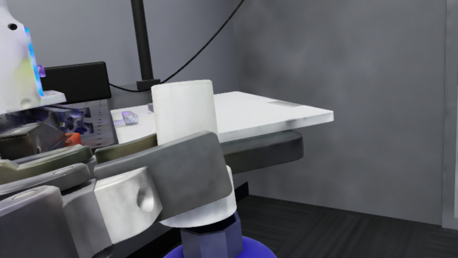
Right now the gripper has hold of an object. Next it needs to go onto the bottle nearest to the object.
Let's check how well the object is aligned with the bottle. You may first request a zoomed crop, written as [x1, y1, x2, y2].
[90, 38, 310, 258]
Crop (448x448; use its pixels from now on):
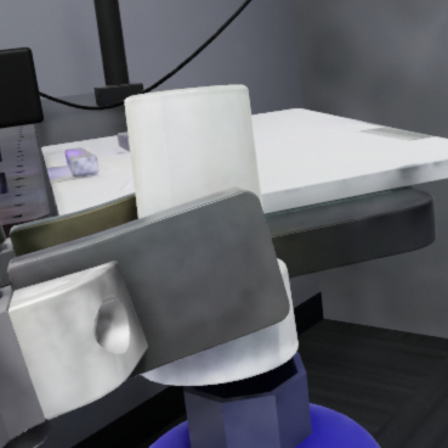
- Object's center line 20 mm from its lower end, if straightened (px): (205, 248)
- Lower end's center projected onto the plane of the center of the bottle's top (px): (221, 376)

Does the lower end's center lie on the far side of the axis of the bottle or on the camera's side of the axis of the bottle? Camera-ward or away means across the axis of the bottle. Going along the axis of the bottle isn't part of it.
Camera's side

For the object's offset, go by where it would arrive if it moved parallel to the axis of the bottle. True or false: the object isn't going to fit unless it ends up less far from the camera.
False
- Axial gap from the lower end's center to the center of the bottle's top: 4 mm
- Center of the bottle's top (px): (243, 370)

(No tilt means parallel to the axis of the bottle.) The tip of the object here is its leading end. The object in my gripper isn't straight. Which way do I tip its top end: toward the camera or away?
Toward the camera.

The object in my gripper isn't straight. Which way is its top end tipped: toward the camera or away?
Away from the camera.
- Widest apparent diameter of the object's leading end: 162 px
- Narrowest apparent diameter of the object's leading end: 51 px
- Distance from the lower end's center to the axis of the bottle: 4 mm
